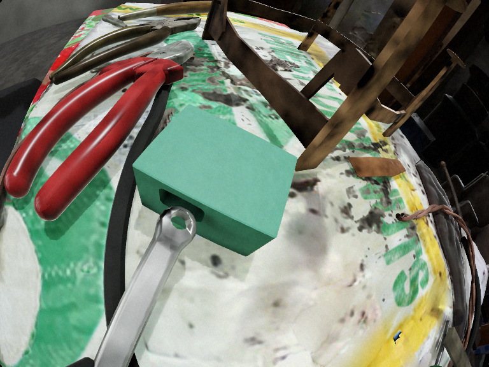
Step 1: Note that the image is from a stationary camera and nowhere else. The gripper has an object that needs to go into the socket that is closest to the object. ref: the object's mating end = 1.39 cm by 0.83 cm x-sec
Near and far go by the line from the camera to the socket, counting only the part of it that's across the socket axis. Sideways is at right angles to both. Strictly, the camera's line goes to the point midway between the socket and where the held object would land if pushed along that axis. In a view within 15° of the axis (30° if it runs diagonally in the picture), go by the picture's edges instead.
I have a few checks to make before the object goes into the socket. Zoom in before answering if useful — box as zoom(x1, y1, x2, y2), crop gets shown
zoom(60, 160, 260, 360)
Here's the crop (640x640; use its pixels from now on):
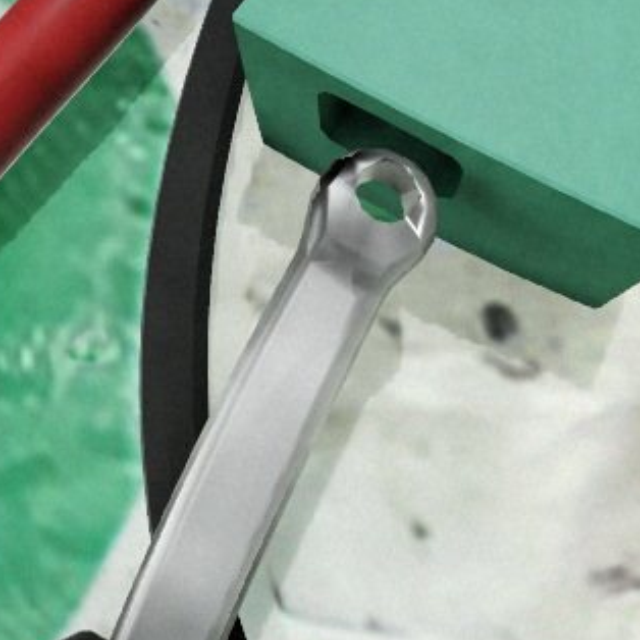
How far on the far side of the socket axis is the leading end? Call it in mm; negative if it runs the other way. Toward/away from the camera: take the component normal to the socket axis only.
-4
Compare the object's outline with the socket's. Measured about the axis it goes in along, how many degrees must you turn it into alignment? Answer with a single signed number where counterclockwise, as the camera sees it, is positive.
+10 degrees
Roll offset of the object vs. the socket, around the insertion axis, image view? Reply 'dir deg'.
cw 10
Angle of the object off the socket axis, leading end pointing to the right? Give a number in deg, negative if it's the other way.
0
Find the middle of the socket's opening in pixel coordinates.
[387, 148]
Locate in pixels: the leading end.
[401, 164]
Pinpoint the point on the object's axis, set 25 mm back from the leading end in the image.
[295, 361]
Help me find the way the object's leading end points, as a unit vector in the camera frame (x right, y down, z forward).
[0.33, -0.75, 0.57]
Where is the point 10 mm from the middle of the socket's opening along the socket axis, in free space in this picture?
[347, 217]
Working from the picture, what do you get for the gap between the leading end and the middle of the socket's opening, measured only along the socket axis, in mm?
3 mm
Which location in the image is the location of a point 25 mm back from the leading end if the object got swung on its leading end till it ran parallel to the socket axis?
[294, 361]
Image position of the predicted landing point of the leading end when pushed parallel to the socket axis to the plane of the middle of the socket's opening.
[411, 146]
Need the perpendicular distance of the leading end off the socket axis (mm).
5 mm
